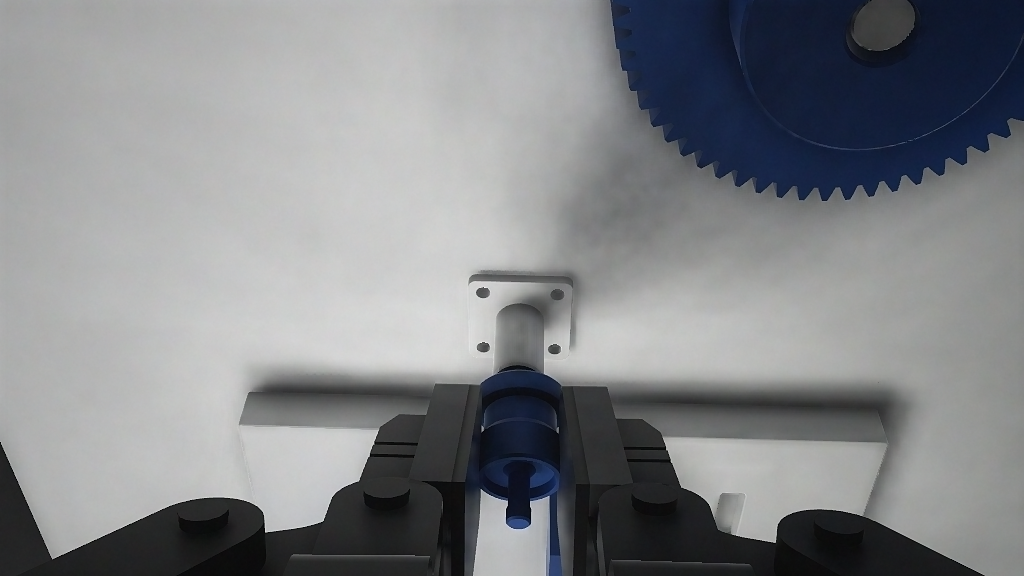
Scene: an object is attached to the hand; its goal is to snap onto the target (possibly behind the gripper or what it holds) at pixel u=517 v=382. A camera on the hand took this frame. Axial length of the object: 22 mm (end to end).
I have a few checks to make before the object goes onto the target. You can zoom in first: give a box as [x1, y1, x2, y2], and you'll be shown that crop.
[380, 286, 670, 576]
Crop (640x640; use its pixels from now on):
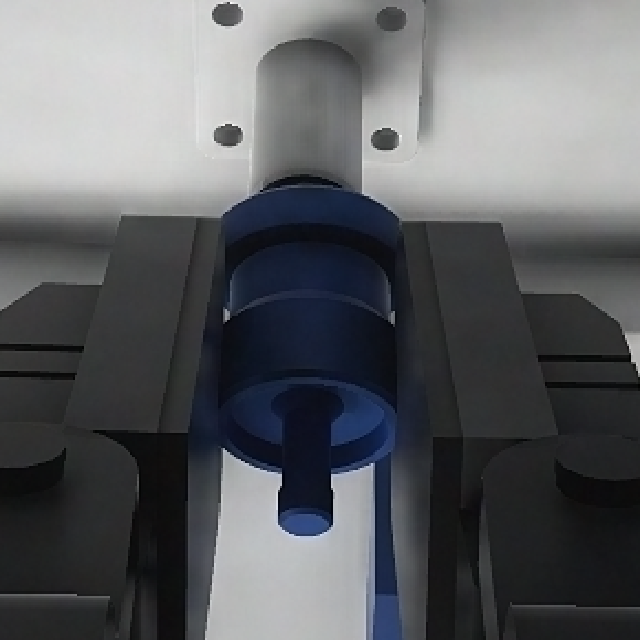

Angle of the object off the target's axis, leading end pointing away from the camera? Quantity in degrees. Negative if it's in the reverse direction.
-9

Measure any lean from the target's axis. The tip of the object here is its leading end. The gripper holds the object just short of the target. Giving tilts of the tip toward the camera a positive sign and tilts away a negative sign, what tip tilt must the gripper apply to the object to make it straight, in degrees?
-9°

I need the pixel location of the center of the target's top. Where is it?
(304, 213)

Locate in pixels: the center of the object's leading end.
(310, 242)

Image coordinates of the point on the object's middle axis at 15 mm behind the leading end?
(307, 425)

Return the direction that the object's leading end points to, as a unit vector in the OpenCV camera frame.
[0.02, -0.75, 0.66]

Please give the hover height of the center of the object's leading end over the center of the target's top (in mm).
3

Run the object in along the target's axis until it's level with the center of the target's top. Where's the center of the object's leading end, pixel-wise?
(311, 213)
